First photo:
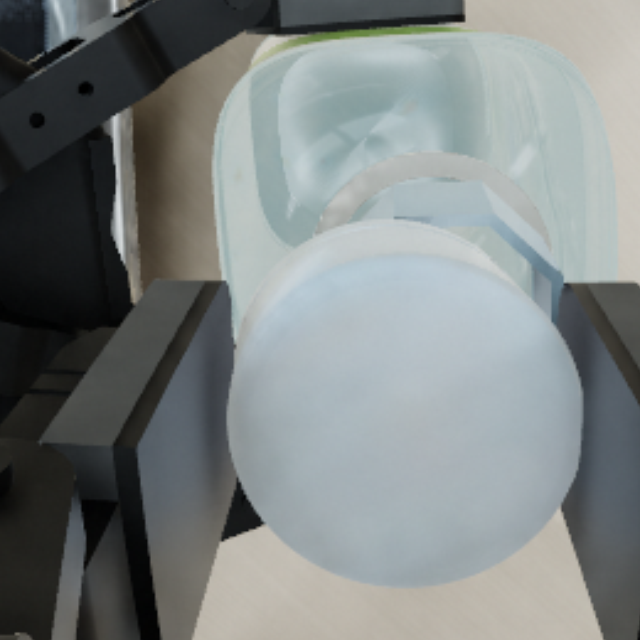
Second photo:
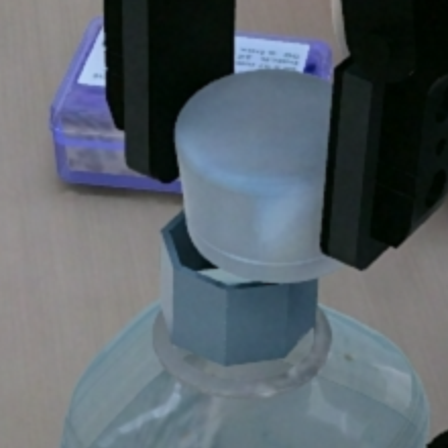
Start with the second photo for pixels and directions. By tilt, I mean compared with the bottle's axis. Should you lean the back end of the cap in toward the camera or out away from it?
away
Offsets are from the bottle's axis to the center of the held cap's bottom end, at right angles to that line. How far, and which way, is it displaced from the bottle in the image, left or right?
7 mm right
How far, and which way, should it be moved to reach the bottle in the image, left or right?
7 mm left
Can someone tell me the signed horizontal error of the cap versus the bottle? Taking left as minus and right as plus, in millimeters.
+7 mm
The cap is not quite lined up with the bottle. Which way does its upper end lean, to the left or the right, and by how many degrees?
To the left, 3°
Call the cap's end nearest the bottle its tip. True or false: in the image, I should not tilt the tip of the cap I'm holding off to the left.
False
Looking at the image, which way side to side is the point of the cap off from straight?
Right
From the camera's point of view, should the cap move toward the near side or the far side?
Toward the far side.
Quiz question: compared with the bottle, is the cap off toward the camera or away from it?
Toward it
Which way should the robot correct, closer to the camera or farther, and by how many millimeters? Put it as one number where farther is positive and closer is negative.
+1 mm
